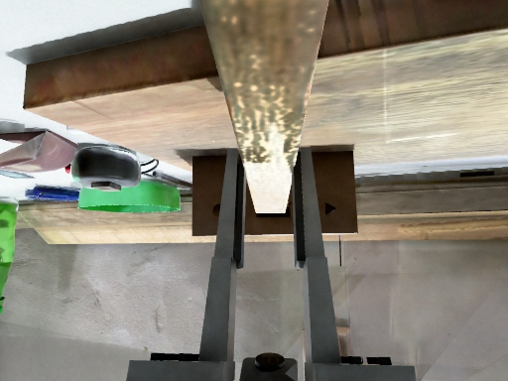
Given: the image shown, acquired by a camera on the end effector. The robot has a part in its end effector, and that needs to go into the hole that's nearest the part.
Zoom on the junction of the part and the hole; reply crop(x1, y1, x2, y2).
crop(210, 160, 310, 260)
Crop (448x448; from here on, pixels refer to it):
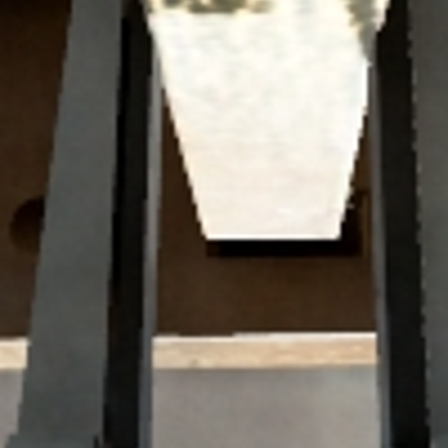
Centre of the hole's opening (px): [286, 223]
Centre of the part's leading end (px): [271, 222]
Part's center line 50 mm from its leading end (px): [269, 147]
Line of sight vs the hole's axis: 5°
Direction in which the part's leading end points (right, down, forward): [0.05, 0.24, 0.97]
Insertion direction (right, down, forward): [0.07, 0.14, 0.99]
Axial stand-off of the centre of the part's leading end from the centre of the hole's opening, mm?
Hard to tell from nearly end-on: roughly 0 to 10 mm. A side view would settle it.
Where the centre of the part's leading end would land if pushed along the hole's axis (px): [272, 224]
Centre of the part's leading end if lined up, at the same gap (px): [286, 221]
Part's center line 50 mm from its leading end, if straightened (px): [260, 187]
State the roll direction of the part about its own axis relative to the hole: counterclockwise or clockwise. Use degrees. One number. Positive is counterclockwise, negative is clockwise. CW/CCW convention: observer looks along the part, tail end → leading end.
-1
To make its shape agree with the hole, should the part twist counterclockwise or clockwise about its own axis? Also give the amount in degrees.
Counterclockwise, 1°
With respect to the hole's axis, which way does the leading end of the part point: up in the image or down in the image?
Down
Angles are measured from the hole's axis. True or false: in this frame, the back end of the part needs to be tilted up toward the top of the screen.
False
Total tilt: 6°
